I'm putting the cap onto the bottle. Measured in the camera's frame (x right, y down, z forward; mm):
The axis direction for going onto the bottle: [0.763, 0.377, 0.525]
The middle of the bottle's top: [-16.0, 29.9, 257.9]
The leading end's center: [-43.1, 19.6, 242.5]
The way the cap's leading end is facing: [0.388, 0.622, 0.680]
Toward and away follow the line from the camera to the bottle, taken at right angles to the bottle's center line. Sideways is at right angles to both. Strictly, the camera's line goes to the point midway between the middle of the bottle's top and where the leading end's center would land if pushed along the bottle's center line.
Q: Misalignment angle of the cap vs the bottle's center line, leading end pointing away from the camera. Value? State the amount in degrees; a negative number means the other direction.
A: 19

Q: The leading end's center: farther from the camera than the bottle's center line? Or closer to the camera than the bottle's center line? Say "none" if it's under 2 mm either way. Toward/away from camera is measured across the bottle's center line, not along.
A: Farther

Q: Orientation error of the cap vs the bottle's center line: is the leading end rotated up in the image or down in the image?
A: Down

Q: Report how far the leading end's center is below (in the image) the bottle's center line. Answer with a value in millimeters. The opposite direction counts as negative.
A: 2.5
